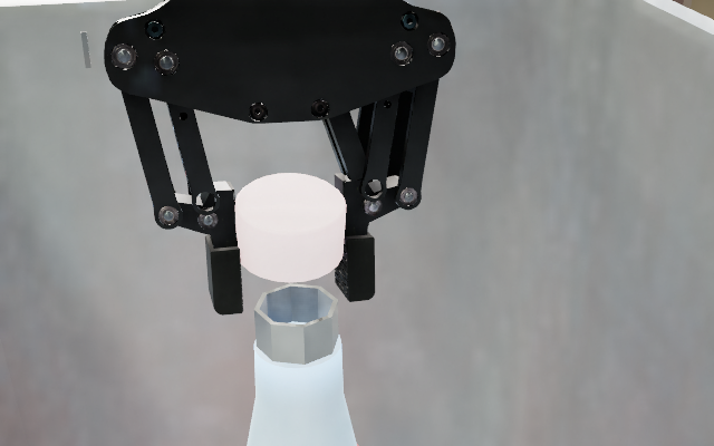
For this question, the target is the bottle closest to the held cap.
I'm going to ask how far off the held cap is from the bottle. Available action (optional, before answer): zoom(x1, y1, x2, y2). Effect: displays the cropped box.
zoom(160, 180, 370, 390)
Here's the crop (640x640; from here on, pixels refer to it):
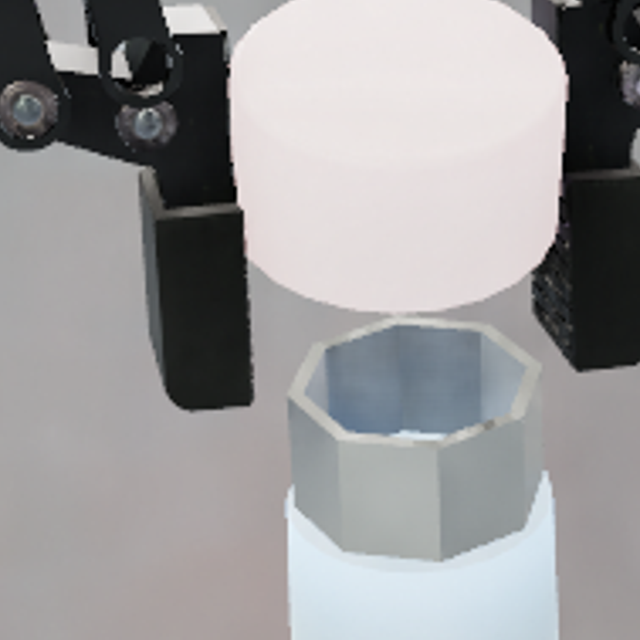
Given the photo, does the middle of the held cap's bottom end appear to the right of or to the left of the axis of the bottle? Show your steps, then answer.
Lower end at [395, 210], bottle at [416, 379]
Gap along the axis ≈ 20.8 mm
Pushed straight on, it lands at [402, 403]
Its miss has a component of 14.4 px to the left
Scale that way ≈ 10.5 px/mm
Offset = 14.4 / 10.5 = 1.4 mm
Answer: left
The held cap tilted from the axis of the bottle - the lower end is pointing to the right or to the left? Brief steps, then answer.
Lower end at [395, 210]
10 mm back along its center line: [397, 120]
If it were straight, that would be at [391, 112]
The difference has a component of 5.7 px to the right
At about 11.17 px/mm, that's 5.7 / 11.17 = 0.5 mm
Its upper end leans asin(0.5 / 10) = 3° that way, so its lower end points to the left
Answer: left
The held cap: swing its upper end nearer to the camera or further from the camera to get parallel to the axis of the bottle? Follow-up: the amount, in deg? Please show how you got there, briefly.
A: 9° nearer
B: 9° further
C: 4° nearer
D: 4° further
If it were straight, the held cap would be seen about 62° from end-on
It's seen about 53° from end-on
Its upper end leans 62 - 53 = 9° nearer to the camera, so its lower end points further from the camera
Answer: B
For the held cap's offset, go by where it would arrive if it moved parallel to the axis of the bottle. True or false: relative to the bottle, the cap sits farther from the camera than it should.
False
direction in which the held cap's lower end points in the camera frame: [-0.06, 0.82, 0.58]
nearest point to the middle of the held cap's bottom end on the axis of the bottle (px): [409, 188]
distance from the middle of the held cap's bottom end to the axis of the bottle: 4.4 mm
